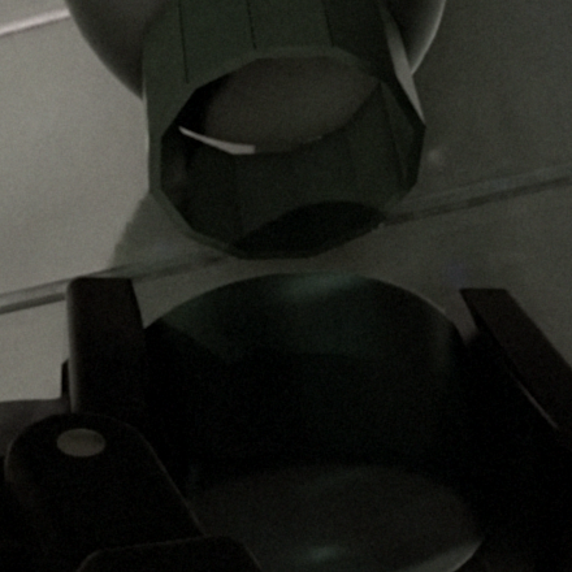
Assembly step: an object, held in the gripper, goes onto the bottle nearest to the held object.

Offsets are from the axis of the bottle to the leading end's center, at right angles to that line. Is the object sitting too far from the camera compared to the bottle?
Yes
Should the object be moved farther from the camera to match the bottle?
No
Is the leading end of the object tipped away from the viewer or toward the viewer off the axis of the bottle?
toward
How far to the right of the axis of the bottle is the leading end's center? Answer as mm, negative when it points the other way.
-3
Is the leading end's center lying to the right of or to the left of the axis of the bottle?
left
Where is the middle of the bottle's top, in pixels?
[284, 159]
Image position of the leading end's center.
[290, 362]
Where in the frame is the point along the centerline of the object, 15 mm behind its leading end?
[304, 477]
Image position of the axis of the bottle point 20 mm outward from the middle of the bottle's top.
[306, 276]
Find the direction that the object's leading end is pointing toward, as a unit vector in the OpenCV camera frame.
[-0.02, -0.78, 0.62]
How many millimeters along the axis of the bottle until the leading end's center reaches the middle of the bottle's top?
23 mm
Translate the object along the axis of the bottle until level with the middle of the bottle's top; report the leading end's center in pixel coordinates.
[267, 223]
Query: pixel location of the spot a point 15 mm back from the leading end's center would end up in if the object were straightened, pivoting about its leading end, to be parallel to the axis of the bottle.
[306, 467]
